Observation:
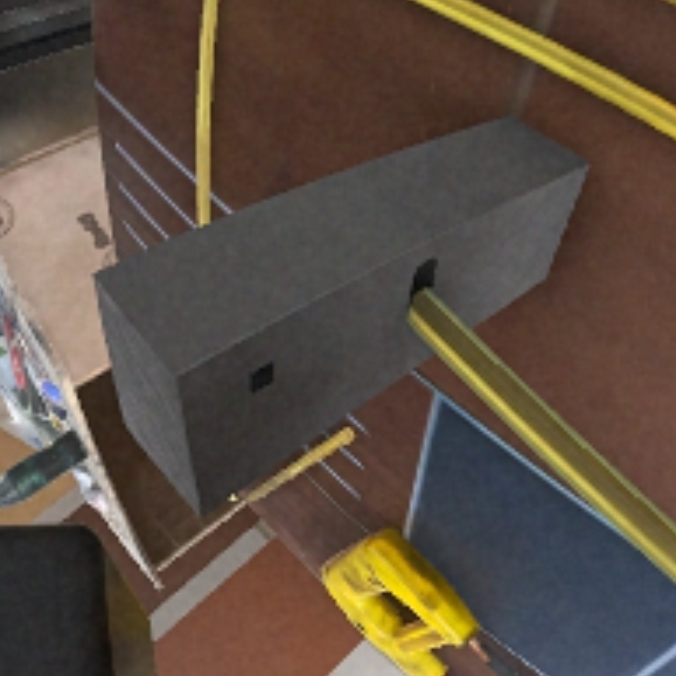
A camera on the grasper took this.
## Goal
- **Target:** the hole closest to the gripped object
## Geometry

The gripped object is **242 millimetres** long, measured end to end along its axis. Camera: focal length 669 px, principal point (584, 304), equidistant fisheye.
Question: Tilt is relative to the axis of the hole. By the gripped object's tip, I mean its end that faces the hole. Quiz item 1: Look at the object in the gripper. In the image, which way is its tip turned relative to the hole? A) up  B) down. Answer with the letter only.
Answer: A
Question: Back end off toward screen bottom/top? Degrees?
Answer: Toward screen bottom, 7°
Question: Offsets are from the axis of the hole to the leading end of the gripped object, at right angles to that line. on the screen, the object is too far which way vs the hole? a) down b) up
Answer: a
